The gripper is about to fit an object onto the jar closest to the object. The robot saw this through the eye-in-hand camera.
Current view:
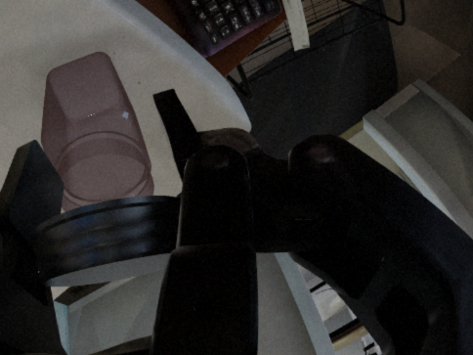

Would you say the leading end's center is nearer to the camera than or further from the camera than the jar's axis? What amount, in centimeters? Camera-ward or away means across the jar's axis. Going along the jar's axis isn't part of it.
Nearer, 1.87 cm
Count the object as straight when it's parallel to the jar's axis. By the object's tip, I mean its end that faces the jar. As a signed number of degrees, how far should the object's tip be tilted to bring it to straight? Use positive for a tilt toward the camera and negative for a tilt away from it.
-26°
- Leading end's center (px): (112, 228)
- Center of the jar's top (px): (106, 194)
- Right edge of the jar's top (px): (155, 187)
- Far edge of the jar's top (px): (111, 225)
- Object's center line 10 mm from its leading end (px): (120, 265)
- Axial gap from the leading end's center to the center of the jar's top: 3.28 cm
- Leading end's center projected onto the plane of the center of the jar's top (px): (102, 154)
